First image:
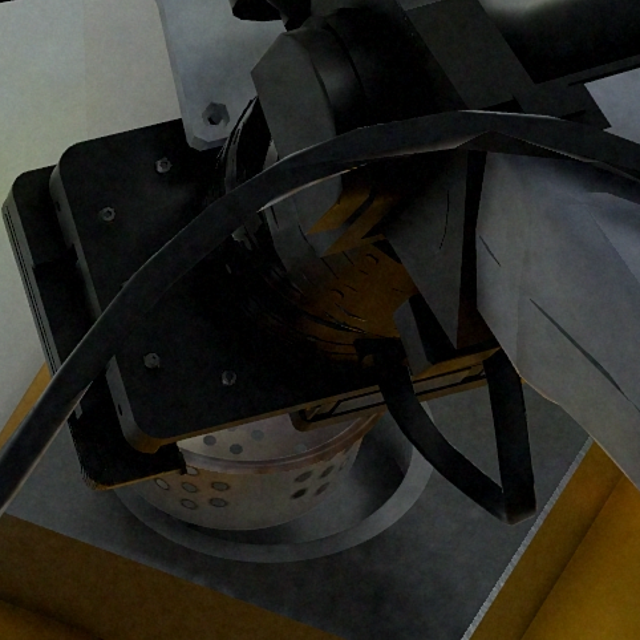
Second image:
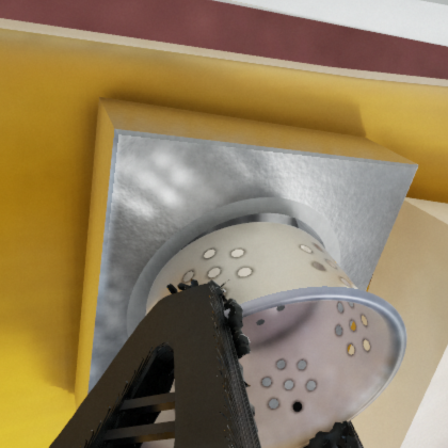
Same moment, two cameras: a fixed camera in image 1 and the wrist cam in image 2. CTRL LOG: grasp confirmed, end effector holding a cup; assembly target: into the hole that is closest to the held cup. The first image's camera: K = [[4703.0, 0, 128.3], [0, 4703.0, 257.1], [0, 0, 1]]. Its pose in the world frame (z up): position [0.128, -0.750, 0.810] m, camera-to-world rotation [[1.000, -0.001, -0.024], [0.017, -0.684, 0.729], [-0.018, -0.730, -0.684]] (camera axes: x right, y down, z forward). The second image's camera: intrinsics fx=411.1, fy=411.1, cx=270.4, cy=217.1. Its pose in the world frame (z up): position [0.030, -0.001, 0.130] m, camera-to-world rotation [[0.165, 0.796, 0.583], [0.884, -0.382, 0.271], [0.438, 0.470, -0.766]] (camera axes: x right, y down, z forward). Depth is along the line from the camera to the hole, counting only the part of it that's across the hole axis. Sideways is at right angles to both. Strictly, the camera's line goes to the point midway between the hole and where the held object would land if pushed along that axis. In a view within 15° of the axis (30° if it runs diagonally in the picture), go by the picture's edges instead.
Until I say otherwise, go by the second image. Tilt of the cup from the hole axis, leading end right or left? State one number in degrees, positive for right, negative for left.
10
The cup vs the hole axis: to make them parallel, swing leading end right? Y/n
No
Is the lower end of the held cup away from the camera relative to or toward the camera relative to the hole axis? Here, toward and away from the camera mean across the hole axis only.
Toward
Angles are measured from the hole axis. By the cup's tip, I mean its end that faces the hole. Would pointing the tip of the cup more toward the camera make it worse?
Yes
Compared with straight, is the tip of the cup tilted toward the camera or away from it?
The tip is tilted 2° toward the camera.
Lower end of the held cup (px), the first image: (231, 427)
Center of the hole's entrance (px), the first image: (268, 439)
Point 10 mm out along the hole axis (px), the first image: (268, 409)
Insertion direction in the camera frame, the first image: [0.02, 0.73, 0.68]
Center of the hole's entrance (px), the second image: (245, 299)
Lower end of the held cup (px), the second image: (242, 293)
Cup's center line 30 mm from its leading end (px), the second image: (270, 374)
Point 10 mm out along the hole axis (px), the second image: (257, 319)
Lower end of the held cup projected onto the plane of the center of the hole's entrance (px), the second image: (236, 283)
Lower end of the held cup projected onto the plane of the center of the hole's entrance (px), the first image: (231, 443)
